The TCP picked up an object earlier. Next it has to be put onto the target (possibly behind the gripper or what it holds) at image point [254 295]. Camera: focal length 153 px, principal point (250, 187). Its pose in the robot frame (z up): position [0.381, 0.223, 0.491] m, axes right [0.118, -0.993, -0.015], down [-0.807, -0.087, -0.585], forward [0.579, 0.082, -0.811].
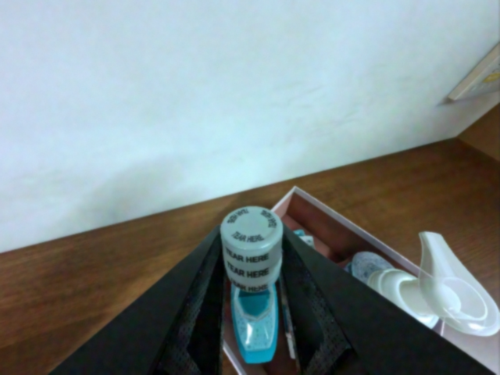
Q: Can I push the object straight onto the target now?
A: Not yet. Tilt the object's rear end 26 degrees toward the bottom of the picture, pivoting on its lower end. Shift the object 14.7 mm toward the bottom of the picture. Then guide it straight on.

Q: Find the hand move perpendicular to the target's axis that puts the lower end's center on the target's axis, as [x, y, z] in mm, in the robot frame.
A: [-14.6, -2.1, 0.0]

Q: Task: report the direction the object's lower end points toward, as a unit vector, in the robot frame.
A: [-0.44, -0.08, -0.90]

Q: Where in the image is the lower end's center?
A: (253, 265)

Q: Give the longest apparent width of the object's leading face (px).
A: 54 px

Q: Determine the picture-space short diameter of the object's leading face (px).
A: 49 px

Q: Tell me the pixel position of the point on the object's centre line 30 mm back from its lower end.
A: (251, 226)

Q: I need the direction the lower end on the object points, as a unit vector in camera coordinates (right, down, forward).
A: [0.04, 0.88, 0.47]

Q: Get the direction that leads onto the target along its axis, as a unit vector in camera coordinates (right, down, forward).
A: [0.02, 0.58, 0.81]

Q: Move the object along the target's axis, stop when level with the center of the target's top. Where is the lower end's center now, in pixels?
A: (253, 270)
